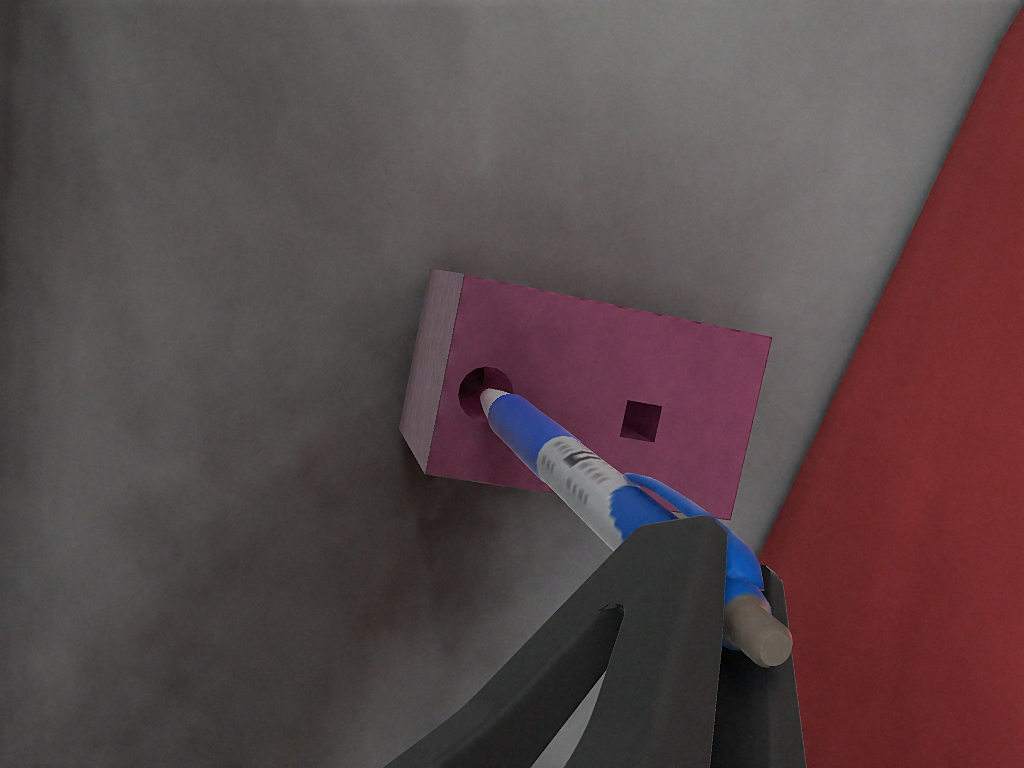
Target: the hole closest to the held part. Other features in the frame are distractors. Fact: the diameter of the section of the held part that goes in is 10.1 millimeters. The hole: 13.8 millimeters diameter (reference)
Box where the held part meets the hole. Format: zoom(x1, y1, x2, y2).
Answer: zoom(440, 320, 550, 430)
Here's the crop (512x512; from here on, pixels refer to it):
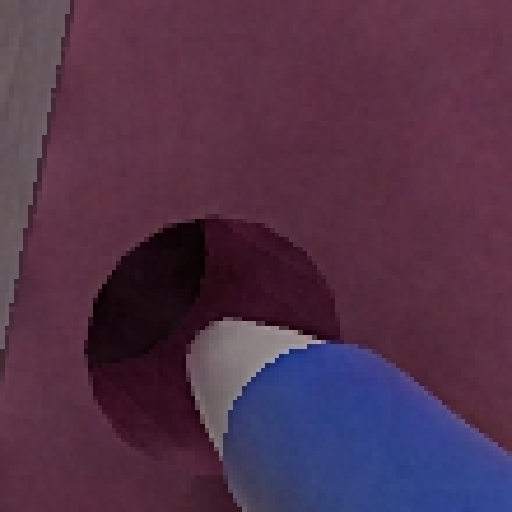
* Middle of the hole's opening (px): (214, 346)
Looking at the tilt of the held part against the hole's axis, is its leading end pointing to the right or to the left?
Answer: Left
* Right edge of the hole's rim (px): (342, 342)
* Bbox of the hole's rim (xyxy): [84, 215, 342, 475]
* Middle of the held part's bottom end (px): (225, 358)
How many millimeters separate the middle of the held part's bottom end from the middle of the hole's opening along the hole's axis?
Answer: Can't tell exactly from nearly end-on: probably 0 to 9 mm. A look from the side would help.
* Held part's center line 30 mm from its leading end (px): (372, 484)
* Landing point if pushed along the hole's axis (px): (213, 349)
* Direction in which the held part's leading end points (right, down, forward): [-0.25, -0.18, 0.95]
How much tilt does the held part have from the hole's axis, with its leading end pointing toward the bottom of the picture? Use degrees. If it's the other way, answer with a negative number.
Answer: -2.5
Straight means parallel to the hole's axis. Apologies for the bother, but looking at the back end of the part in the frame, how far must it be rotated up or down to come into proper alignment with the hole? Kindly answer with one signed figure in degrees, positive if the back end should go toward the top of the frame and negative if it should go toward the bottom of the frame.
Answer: +2.5°
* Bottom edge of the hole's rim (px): (214, 476)
